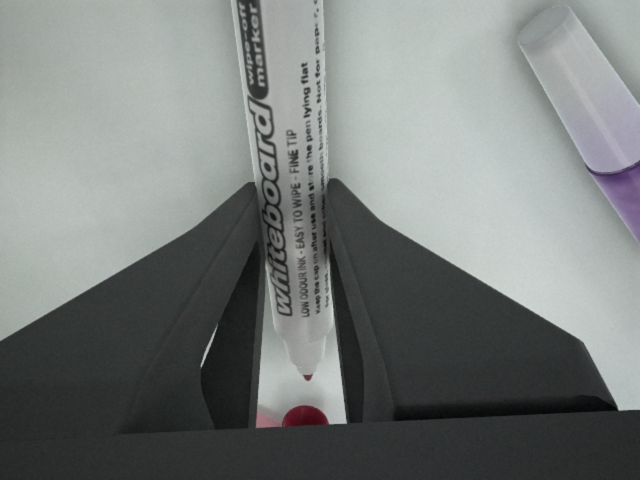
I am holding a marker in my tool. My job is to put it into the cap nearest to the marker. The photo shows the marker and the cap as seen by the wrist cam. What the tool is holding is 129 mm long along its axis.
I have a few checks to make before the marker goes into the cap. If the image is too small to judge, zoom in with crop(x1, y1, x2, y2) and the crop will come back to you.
crop(200, 290, 380, 470)
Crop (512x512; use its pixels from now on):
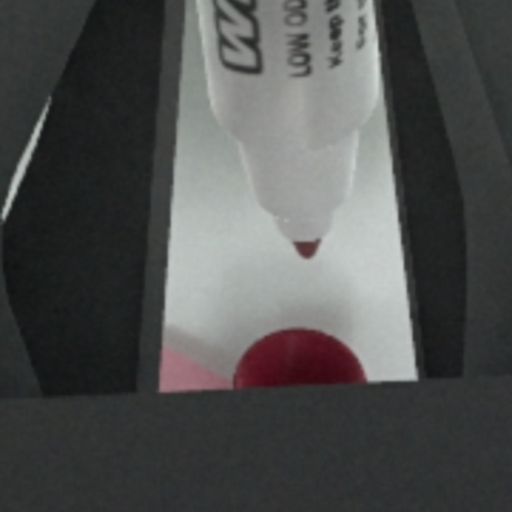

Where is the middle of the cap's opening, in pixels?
(300, 384)

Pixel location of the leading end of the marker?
(308, 257)

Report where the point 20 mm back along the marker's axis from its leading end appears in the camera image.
(297, 128)

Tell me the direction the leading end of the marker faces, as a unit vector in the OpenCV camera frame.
[0.04, 0.81, 0.58]

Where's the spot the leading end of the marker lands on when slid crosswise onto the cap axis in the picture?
(308, 272)

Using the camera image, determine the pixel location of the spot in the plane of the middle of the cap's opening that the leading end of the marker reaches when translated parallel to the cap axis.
(299, 368)

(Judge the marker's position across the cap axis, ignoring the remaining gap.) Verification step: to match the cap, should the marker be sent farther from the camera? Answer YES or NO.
NO

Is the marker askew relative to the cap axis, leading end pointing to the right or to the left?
Right

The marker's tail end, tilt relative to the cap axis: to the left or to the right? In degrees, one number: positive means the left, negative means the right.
6

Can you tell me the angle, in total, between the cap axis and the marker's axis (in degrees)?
6
